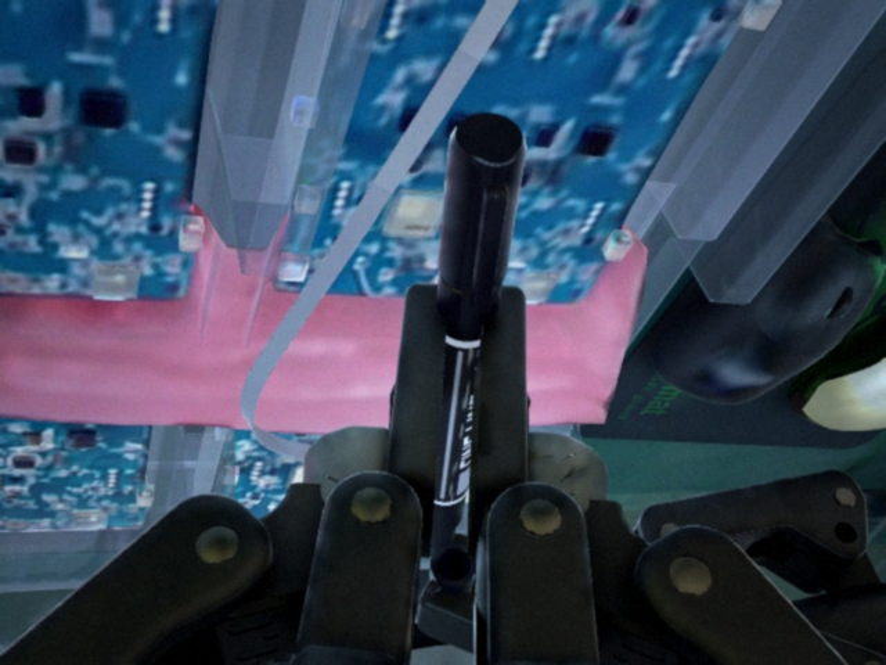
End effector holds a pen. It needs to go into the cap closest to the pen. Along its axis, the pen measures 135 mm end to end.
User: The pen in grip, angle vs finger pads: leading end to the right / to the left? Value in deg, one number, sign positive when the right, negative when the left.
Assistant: -1
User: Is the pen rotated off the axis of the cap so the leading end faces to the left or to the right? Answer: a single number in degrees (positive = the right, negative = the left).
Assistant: 0
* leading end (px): (434, 560)
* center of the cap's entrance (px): (453, 564)
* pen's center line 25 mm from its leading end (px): (440, 514)
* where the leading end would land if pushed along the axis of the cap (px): (434, 561)
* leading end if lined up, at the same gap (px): (453, 563)
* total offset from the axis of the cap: 4.5 mm
